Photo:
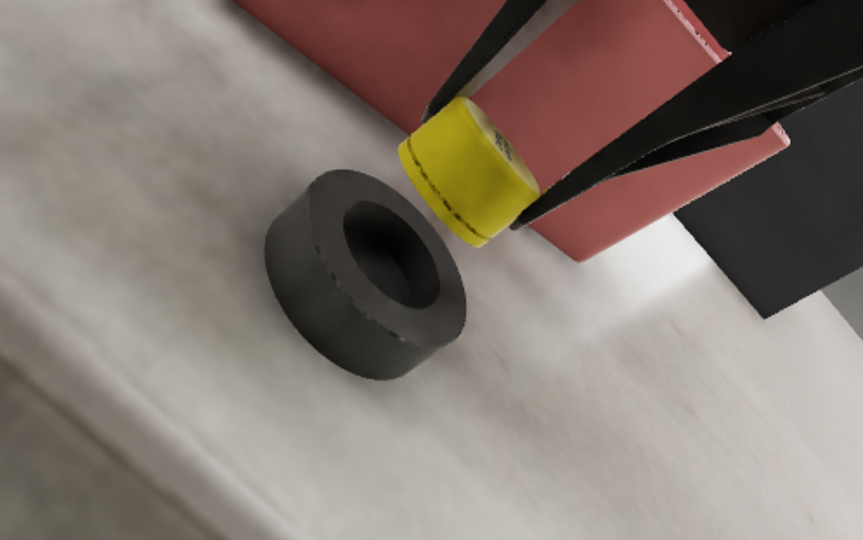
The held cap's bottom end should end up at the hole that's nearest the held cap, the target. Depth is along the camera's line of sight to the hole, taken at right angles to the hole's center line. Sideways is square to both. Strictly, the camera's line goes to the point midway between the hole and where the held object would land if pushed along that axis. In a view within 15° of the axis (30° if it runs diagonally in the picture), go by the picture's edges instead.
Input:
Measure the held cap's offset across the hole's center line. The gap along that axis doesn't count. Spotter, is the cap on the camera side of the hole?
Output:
Yes
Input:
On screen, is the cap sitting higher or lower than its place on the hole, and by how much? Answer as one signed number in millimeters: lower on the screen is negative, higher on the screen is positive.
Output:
+3.7 mm
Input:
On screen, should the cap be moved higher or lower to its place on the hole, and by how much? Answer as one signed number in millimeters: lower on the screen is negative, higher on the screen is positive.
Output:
-3.7 mm
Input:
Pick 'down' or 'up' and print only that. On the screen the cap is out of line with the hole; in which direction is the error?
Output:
up
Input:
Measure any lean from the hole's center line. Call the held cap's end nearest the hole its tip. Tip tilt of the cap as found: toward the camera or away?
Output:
As found, the tip is tilted 12° toward the camera.
